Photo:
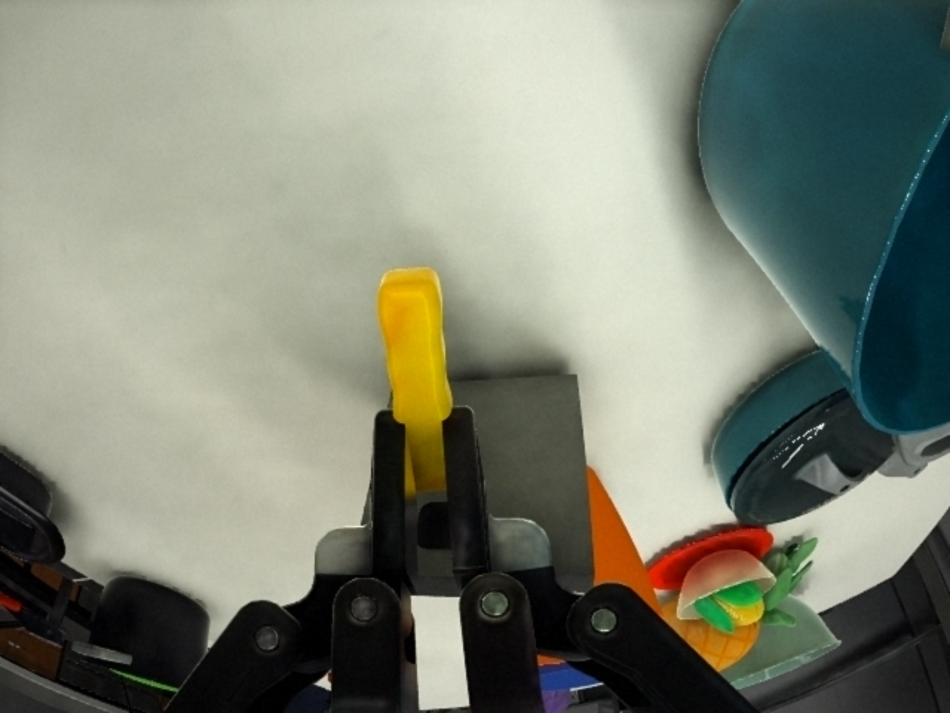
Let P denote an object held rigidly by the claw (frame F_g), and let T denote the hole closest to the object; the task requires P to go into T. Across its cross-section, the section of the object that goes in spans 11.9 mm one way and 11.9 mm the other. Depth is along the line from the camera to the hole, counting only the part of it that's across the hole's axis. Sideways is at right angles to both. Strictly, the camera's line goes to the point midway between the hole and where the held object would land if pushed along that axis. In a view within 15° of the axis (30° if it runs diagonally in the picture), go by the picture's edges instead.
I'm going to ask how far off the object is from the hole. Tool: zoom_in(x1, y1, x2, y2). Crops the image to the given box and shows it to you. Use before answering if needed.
zoom_in(280, 240, 610, 570)
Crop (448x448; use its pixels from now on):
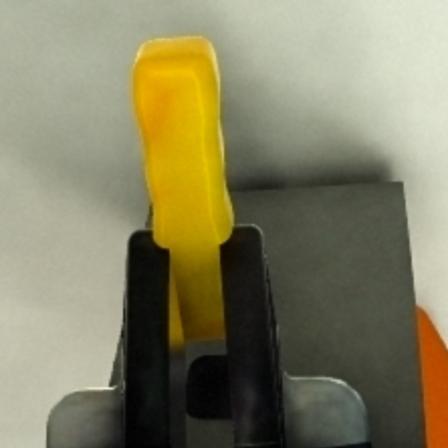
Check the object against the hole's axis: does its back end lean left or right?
Right
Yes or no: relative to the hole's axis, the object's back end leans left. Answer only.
No
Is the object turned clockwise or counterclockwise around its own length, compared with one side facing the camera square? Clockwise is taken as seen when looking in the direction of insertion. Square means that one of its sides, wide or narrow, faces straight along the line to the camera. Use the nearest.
Clockwise
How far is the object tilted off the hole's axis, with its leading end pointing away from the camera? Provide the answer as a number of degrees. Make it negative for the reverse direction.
-10
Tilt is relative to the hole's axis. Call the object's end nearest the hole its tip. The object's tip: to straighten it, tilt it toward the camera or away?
Away, by 10°.
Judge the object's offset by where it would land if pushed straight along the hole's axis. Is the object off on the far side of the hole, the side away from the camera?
No
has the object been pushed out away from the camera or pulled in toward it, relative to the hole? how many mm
pulled in toward the camera, 1.2 mm
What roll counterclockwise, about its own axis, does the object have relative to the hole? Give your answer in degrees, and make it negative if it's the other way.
+8
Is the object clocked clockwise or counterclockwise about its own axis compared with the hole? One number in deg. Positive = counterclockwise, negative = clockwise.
+8
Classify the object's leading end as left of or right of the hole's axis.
Right
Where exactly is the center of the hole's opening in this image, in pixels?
[221, 386]
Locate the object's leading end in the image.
[207, 323]
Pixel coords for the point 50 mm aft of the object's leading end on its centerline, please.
[175, 68]
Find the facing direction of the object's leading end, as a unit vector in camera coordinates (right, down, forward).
[0.04, 0.87, 0.50]
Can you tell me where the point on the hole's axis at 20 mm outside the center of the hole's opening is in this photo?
[200, 337]
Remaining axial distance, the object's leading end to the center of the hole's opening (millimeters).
25.1 mm
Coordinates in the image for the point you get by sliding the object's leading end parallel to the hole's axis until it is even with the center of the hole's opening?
[232, 386]
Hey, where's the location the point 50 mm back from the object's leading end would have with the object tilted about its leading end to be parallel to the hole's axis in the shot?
[126, 112]
